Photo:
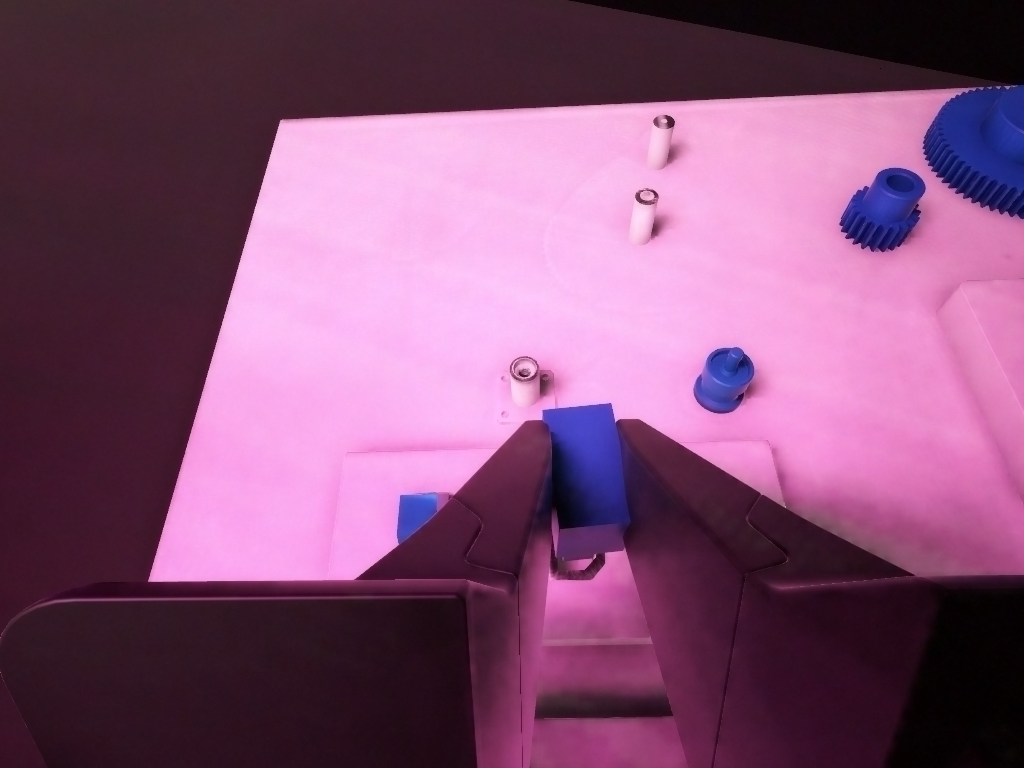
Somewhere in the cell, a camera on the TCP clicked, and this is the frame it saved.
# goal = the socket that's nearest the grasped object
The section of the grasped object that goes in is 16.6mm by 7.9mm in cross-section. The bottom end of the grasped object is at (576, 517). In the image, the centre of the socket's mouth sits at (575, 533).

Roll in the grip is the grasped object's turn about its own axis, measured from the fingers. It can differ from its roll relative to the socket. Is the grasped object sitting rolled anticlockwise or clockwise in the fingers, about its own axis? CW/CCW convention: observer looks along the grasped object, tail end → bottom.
anticlockwise
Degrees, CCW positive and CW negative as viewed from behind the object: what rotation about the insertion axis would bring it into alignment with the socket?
-5°
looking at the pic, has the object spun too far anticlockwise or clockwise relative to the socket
anticlockwise
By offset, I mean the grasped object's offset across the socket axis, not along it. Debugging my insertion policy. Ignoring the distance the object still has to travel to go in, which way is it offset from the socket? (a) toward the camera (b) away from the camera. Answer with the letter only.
a
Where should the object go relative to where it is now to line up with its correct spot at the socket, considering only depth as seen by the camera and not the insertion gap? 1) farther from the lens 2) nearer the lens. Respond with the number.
1
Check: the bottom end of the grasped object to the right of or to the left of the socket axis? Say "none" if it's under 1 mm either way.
none
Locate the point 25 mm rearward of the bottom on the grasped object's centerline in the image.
(586, 466)
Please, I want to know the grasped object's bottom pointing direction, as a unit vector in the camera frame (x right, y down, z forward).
[0.03, 0.52, 0.85]
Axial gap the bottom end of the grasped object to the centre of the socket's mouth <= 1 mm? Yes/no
no
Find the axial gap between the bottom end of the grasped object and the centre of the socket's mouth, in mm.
33.8 mm
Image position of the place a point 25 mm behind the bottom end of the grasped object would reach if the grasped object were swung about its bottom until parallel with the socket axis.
(583, 467)
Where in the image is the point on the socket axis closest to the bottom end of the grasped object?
(582, 482)
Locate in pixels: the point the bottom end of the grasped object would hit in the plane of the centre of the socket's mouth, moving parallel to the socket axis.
(570, 563)
